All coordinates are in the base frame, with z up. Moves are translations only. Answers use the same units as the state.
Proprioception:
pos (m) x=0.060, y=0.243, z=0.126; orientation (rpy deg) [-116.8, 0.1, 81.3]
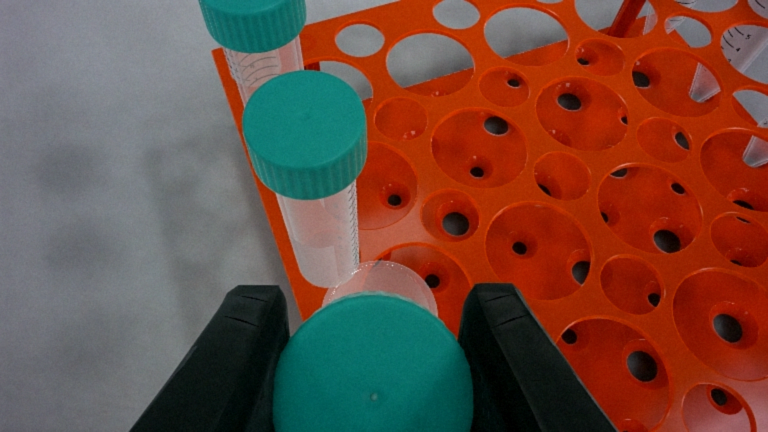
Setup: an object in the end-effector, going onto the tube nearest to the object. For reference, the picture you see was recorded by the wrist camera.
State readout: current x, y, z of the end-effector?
x=0.060, y=0.243, z=0.126
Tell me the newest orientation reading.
[-116.8, 0.1, 81.3]
